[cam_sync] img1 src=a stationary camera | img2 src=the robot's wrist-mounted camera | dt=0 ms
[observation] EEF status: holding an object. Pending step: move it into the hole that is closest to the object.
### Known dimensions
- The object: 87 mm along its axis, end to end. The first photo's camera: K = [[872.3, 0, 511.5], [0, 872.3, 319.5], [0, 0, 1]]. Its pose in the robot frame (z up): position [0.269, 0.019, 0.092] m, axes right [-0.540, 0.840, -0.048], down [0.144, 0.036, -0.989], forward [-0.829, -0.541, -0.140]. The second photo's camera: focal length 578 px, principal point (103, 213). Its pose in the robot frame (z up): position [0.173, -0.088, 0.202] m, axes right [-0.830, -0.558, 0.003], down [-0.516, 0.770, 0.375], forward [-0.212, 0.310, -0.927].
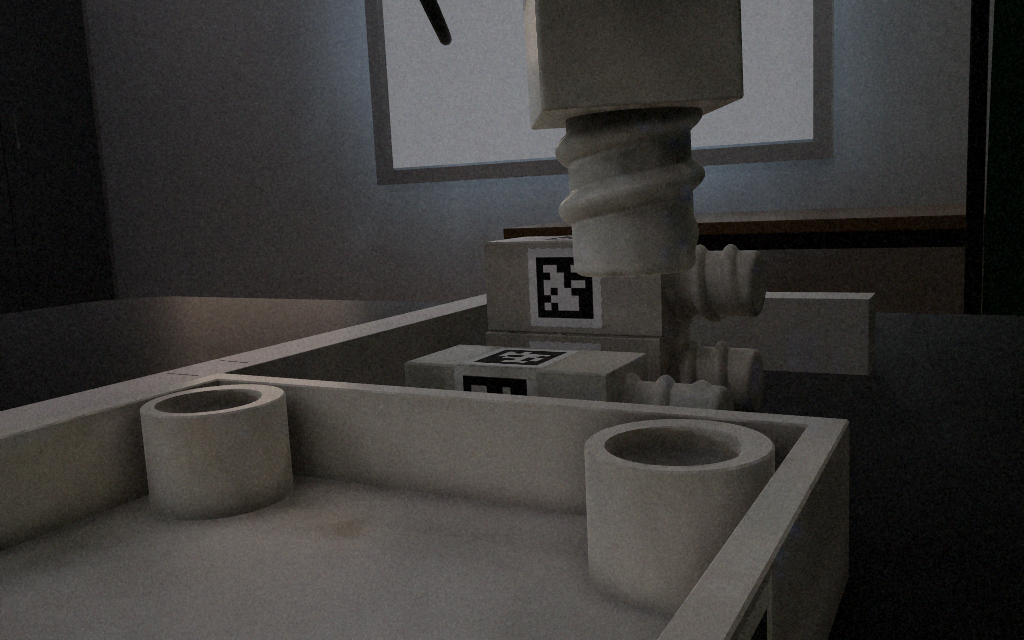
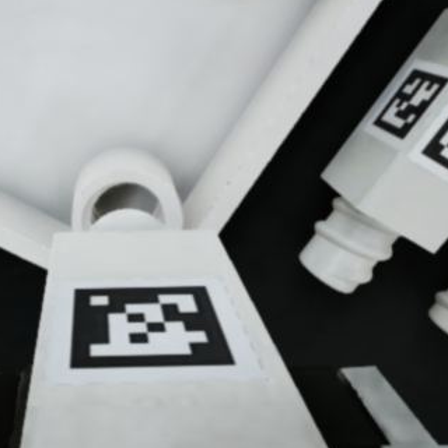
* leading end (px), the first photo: (634, 272)
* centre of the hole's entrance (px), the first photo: (673, 444)
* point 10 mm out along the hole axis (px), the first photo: (671, 387)
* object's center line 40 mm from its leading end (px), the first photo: (622, 25)
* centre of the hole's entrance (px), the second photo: (124, 220)
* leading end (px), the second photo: (126, 246)
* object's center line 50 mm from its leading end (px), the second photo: (145, 379)
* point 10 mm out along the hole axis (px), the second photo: (125, 234)
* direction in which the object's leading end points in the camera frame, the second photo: [-0.02, -0.36, 0.93]
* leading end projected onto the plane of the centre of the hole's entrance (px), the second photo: (122, 201)
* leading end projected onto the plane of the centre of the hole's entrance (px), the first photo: (639, 446)
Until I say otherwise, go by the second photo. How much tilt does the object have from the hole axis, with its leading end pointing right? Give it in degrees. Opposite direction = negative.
-1
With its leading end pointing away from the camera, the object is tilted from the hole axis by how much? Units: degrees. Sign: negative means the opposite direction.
1
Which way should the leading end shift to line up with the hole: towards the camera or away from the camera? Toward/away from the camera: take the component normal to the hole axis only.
away
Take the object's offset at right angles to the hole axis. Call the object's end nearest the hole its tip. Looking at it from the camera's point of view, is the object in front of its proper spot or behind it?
front
